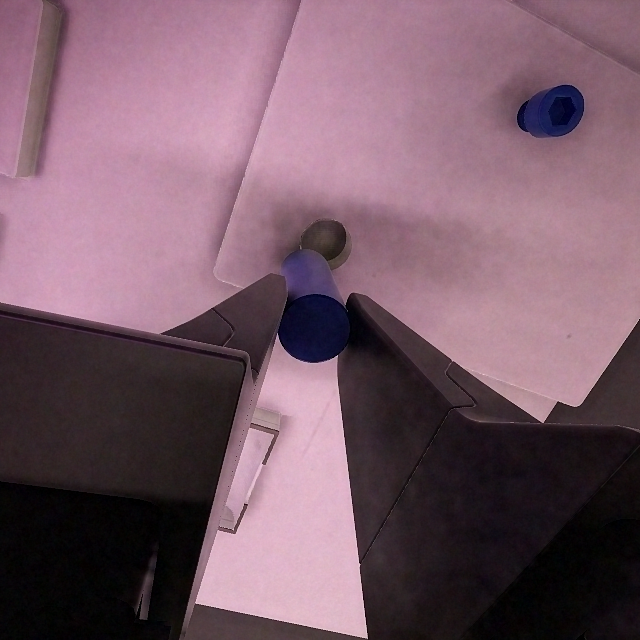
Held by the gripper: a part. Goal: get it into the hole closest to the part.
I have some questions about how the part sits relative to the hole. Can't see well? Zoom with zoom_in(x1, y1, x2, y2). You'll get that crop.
zoom_in(220, 210, 400, 390)
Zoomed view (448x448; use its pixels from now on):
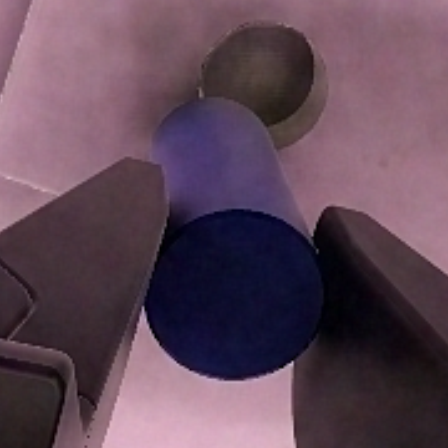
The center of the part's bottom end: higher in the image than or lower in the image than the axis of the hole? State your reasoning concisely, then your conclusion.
Leading end at (212, 157), hole at (263, 87)
Gap along the axis ≈ 2.3 mm
Pushed straight in, it lands at (211, 153)
Its miss has a component of 64.7 px toward the bottom of the picture
Scale that way ≈ 7.48 px/mm
Offset = 64.7 / 7.48 = 8.6 mm
Answer: Lower
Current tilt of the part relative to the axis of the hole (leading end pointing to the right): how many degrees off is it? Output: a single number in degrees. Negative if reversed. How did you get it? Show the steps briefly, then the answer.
Leading end at (212, 157)
30 mm back along its center line: (223, 227)
If it were straight, that would be at (222, 228)
The difference has a component of 1.0 px to the right
At about 9.58 px/mm, that's 1.0 / 9.58 = 0.1 mm
Its tail end leans asin(0.1 / 30) = 0° that way
Answer: 0
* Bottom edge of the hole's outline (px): (263, 151)
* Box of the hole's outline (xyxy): [200, 22, 327, 150]
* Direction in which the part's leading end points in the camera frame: [-0.07, -0.35, 0.94]
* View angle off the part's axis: 14°
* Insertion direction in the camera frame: [-0.07, -0.35, 0.93]
